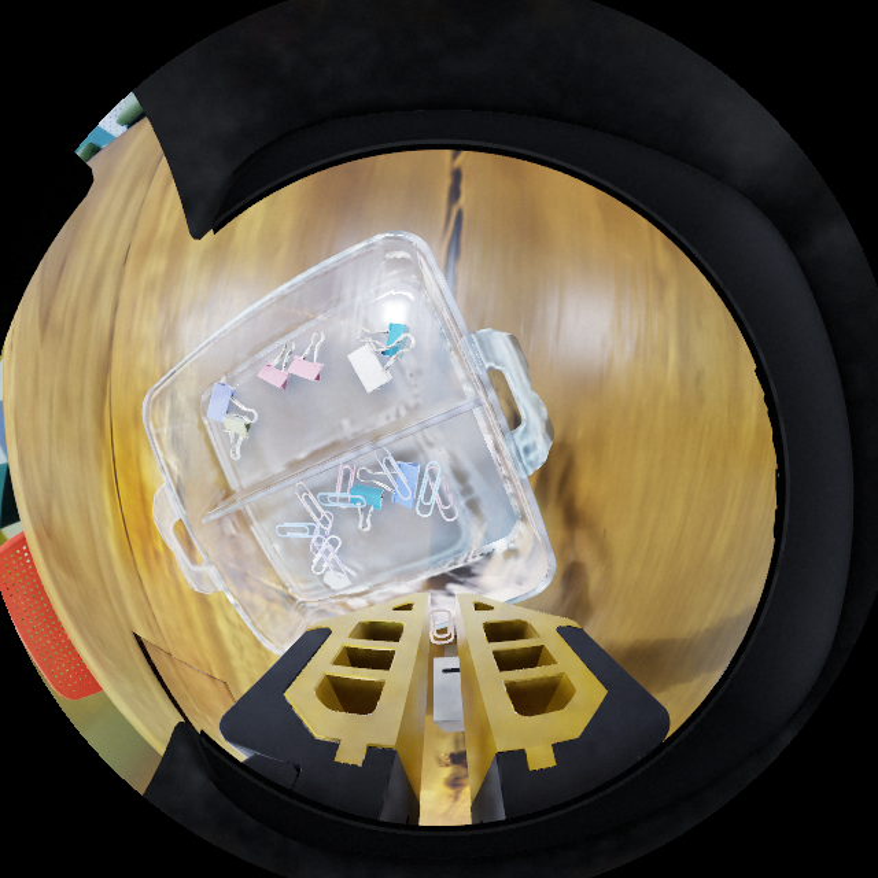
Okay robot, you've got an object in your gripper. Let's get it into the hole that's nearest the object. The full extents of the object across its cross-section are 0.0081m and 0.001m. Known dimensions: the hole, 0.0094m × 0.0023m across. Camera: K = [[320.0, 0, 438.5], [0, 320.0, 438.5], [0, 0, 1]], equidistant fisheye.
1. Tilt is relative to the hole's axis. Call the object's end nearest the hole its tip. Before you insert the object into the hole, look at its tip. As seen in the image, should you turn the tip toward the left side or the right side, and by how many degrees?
The right side, 6 degrees

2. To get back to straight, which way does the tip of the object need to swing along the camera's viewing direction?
Toward the camera
